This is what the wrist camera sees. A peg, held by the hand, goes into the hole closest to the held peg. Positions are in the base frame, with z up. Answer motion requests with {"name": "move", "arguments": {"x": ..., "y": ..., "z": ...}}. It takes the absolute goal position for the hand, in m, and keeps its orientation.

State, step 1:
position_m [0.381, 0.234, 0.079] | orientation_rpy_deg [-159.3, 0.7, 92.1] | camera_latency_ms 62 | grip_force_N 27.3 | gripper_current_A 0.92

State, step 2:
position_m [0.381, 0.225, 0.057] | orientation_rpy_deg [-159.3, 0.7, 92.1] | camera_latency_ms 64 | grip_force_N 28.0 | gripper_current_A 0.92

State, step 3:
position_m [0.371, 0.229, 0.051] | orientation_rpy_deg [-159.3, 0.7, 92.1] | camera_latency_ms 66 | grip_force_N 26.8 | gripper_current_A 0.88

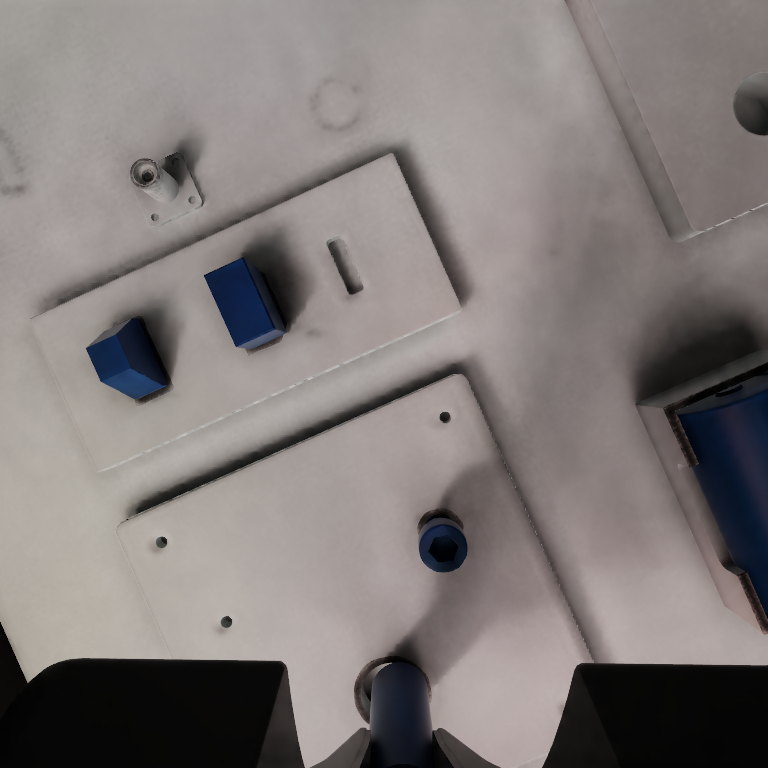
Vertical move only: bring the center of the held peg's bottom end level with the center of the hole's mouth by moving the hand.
{"name": "move", "arguments": {"x": 0.371, "y": 0.229, "z": 0.047}}

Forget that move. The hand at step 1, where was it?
[0.381, 0.234, 0.079]

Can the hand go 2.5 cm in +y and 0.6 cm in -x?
{"name": "move", "arguments": {"x": 0.365, "y": 0.254, "z": 0.051}}
